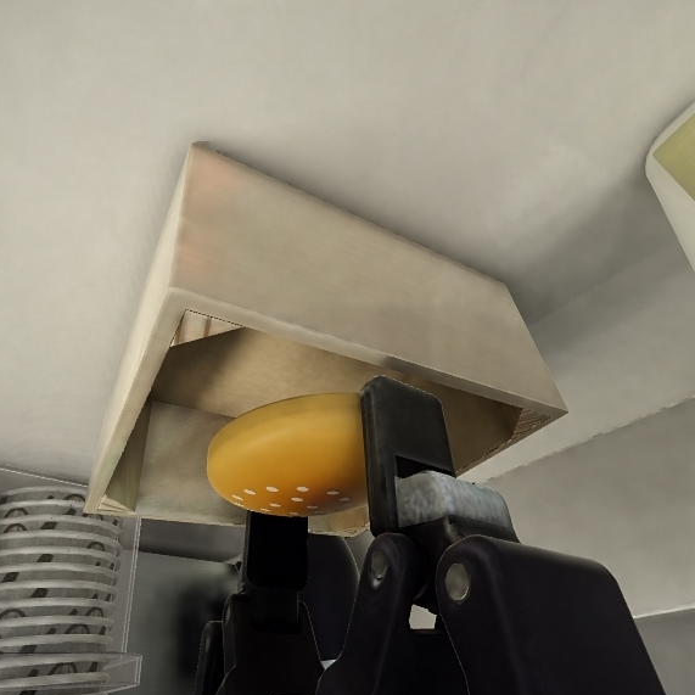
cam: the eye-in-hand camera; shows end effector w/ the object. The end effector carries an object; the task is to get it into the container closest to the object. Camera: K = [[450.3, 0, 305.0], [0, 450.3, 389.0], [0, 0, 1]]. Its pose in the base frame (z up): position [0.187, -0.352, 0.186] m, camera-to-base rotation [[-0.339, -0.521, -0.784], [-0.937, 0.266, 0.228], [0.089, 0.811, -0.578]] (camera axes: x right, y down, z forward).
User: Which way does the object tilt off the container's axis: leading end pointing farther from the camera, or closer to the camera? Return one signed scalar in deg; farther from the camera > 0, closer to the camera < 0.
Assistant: -4
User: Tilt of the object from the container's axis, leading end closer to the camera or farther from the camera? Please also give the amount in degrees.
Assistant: closer, 4°
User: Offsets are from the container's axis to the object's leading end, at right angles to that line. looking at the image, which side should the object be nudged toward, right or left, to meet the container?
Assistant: left
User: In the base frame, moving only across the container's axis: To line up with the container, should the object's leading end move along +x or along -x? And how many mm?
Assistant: -x, 24.6 mm
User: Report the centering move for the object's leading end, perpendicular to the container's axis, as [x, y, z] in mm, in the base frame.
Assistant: [-24.6, 14.2, 0.0]
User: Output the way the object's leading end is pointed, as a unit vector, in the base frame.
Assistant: [0.08, -0.01, -1.00]
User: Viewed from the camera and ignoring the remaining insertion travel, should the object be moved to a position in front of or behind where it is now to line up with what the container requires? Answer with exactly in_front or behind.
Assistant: behind
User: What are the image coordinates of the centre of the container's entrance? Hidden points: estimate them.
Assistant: (302, 467)
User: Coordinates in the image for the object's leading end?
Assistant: (319, 444)
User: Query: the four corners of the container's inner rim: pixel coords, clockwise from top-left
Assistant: (185, 307), (550, 415), (350, 533), (96, 511)
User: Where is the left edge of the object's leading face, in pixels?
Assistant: (211, 457)
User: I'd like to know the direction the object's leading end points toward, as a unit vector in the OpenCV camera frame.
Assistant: [-0.10, -0.85, 0.51]
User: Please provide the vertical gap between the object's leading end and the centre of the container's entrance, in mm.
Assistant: 6.0 mm
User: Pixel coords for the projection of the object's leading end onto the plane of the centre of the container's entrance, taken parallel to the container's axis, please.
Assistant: (317, 428)
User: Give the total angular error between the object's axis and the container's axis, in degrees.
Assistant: 4°
